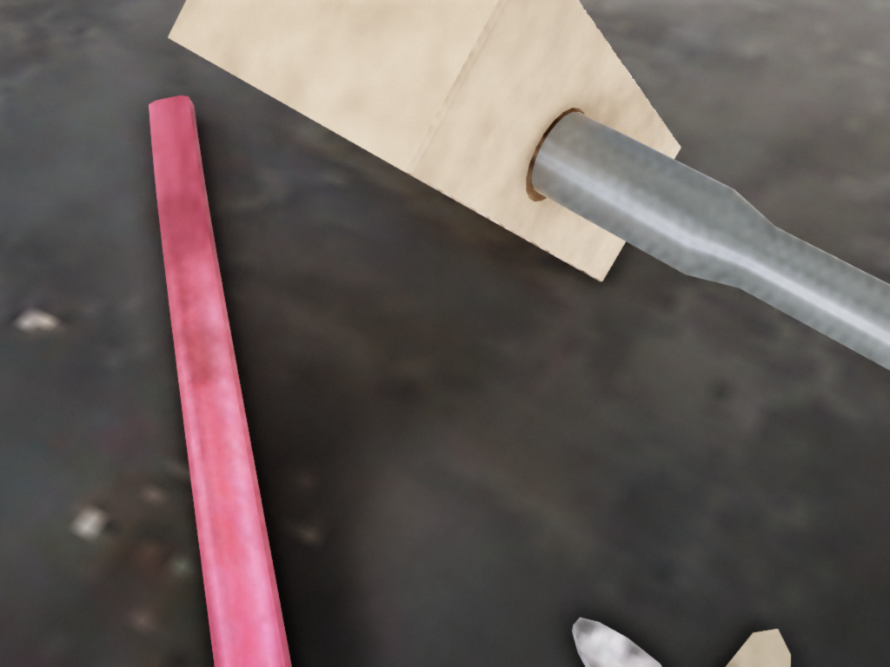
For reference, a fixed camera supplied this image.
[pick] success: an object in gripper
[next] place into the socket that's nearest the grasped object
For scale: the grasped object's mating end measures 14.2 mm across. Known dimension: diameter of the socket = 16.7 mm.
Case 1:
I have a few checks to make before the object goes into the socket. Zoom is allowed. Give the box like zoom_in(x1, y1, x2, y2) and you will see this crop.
zoom_in(410, 0, 880, 470)
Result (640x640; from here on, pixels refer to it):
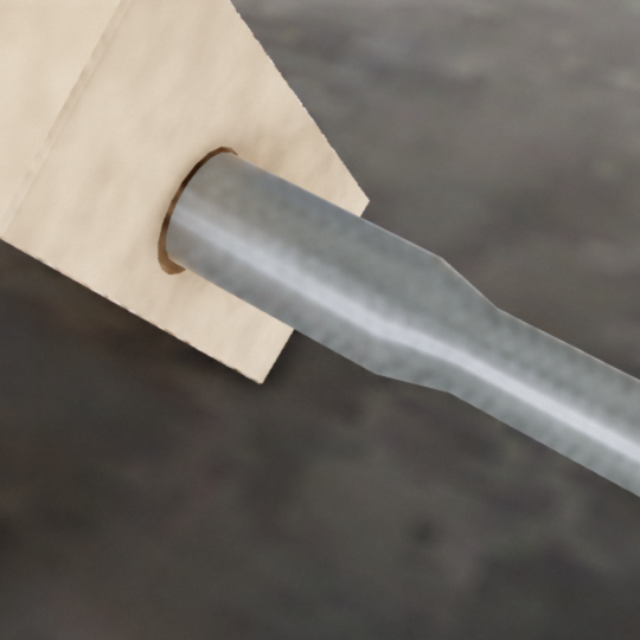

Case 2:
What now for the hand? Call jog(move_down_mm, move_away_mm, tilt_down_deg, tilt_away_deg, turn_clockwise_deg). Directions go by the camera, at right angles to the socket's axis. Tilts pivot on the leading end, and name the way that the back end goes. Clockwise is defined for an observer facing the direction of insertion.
jog(0.5, 3.2, -1, 0, 0)
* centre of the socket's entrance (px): (199, 212)
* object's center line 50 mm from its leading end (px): (595, 415)
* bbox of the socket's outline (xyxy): [157, 146, 239, 274]
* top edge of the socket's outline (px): (232, 148)
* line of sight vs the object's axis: 66°
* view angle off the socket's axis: 66°
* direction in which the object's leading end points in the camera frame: [-0.76, -0.51, 0.42]
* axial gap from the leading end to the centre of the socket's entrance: 1.6 mm
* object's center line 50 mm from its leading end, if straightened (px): (598, 409)
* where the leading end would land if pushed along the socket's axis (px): (191, 203)
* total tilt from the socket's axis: 1°
